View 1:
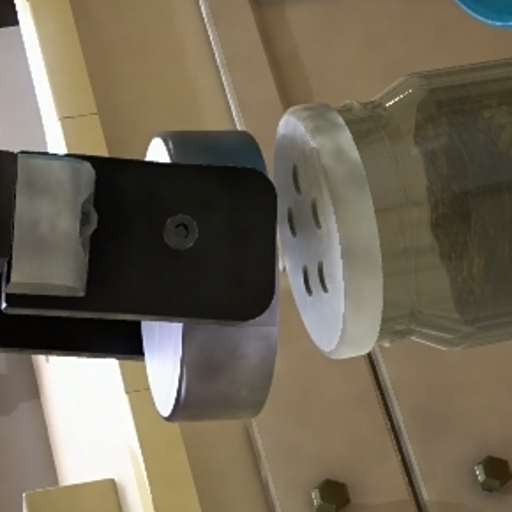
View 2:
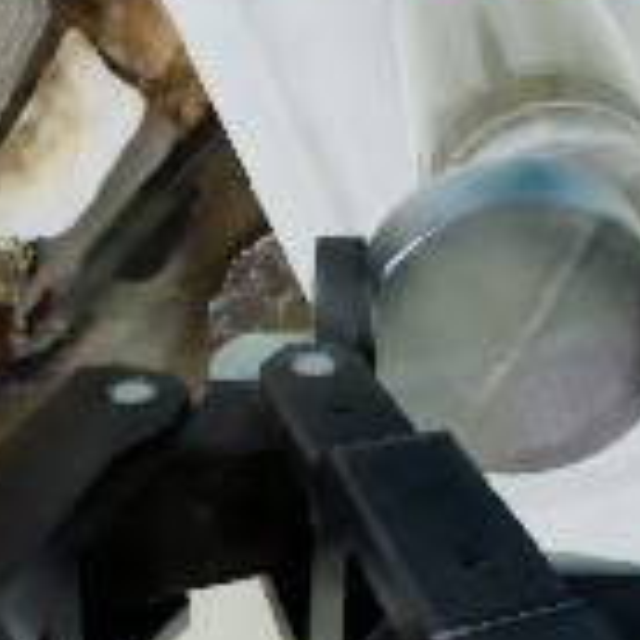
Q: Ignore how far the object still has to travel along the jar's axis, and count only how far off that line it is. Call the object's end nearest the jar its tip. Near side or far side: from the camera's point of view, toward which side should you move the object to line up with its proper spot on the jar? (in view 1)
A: Near side

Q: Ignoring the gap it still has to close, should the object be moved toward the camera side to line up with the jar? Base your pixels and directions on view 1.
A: Yes

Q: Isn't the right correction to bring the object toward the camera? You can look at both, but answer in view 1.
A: Yes

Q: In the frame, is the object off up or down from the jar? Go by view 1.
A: down

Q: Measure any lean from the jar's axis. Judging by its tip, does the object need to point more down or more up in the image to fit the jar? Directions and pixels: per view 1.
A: up
